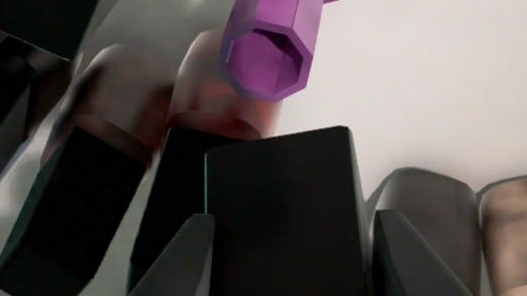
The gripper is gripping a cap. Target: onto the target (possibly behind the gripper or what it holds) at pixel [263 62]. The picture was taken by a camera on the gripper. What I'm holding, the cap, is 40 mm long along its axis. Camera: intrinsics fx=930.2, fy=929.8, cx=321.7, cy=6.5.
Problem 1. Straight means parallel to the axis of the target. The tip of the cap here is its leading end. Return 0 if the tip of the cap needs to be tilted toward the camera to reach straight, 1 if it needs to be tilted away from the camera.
0
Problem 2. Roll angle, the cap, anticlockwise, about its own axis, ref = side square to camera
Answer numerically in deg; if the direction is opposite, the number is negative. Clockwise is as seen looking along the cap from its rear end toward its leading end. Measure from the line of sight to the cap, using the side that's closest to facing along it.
7
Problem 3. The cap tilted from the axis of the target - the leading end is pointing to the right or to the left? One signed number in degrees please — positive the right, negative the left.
-9
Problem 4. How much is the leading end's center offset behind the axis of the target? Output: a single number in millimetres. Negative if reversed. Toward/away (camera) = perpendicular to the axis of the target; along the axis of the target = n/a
5.2
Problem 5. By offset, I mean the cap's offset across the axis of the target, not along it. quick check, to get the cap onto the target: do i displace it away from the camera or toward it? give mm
toward the camera, 5.2 mm
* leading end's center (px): [289, 194]
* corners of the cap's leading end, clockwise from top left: [202, 148], [350, 123], [370, 237], [232, 261]
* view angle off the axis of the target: 34°
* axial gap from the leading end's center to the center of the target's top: 22.3 mm
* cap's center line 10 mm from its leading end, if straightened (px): [279, 247]
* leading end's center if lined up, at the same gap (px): [239, 152]
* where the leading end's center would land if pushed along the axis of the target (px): [306, 100]
